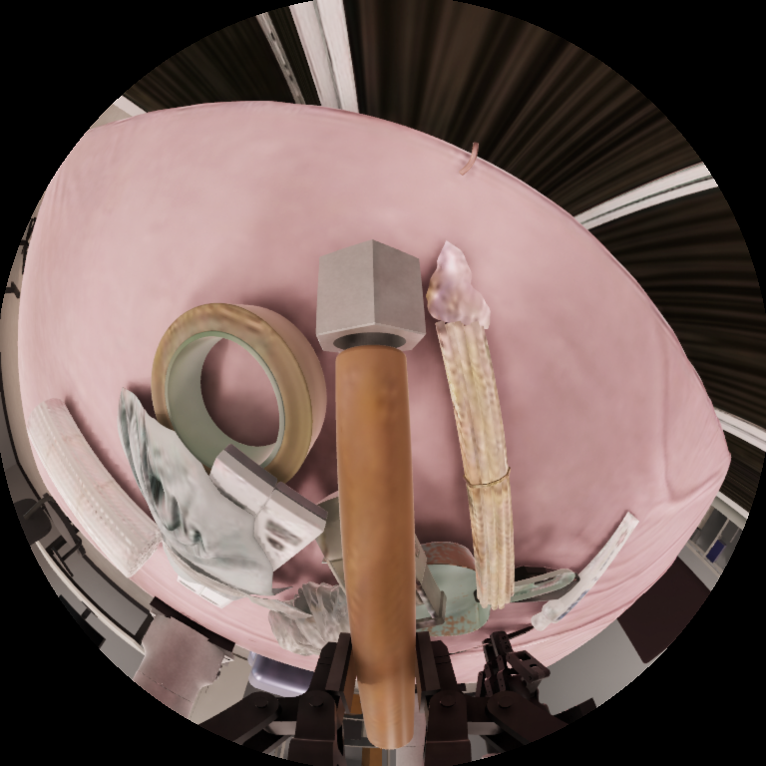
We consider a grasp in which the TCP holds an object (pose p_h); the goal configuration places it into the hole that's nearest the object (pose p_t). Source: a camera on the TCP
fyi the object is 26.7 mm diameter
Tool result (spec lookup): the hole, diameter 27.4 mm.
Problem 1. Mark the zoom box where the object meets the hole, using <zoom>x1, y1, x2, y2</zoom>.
<zoom>180, 180, 500, 500</zoom>
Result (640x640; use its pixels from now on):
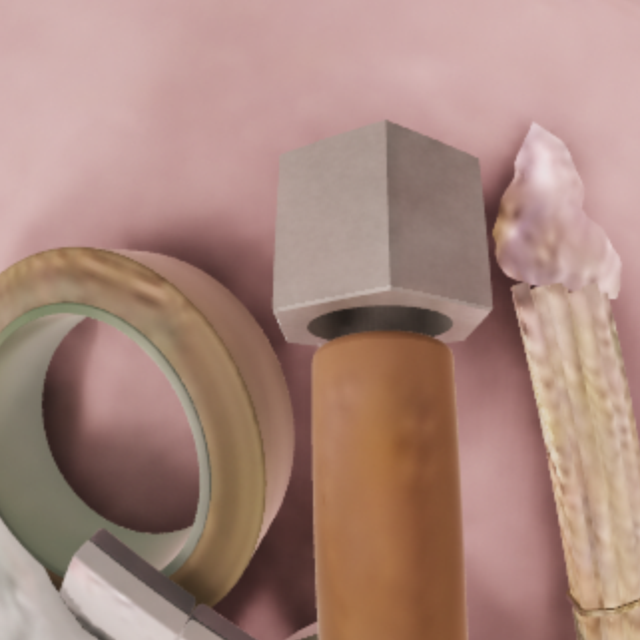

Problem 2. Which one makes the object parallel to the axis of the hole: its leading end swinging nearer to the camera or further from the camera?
Nearer

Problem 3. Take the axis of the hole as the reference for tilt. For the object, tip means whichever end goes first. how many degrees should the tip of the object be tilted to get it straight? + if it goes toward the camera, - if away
+6°

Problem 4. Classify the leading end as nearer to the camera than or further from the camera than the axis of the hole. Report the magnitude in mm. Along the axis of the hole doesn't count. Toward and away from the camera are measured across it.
Further, 2.0 mm

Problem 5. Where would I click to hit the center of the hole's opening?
x=380, y=327

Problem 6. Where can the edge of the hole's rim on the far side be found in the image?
x=380, y=344

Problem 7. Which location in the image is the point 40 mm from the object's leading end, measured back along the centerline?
x=390, y=567

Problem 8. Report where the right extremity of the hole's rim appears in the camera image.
x=452, y=325

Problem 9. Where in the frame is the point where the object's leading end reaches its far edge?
x=383, y=372

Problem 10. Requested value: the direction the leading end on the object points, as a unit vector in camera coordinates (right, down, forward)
[-0.04, -0.97, 0.22]

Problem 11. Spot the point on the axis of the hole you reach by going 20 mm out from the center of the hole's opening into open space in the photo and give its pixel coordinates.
x=383, y=433

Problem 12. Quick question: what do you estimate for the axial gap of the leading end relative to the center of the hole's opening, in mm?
4.4 mm

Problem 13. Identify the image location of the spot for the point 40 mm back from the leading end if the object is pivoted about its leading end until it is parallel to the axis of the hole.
x=389, y=564

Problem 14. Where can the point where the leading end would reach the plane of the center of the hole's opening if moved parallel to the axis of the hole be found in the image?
x=382, y=330
